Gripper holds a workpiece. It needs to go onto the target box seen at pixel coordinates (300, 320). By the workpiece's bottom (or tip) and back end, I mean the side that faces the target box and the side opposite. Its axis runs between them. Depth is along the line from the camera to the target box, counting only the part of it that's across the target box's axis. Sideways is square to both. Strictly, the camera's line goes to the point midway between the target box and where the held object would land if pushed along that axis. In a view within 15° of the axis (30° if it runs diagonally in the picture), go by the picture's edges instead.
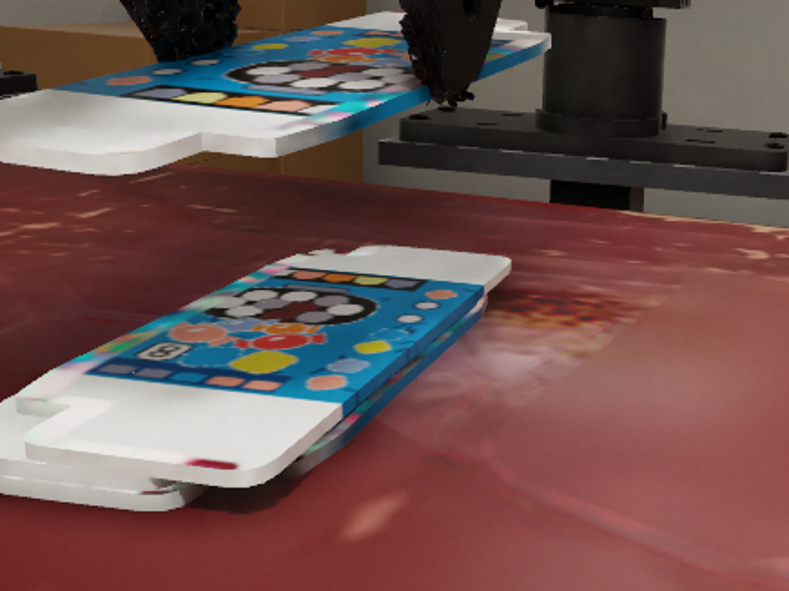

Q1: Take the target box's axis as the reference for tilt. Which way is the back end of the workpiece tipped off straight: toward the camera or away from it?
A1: The back end is tipped toward the camera.
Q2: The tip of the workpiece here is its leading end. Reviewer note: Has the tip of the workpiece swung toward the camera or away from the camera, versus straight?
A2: The tip has swung 6° away from the camera.
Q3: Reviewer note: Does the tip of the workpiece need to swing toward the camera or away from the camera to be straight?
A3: The tip needs to swing 6° toward the camera.
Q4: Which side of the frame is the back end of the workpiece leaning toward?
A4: Left
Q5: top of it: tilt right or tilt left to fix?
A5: right
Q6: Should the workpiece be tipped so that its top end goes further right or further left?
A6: right
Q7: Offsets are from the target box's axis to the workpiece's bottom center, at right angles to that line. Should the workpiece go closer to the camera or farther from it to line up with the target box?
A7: Farther
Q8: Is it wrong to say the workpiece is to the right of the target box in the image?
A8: No
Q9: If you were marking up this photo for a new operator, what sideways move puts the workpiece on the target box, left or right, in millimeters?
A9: Left, 6.7 mm
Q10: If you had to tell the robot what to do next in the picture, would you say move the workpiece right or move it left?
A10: I'd say move it left.
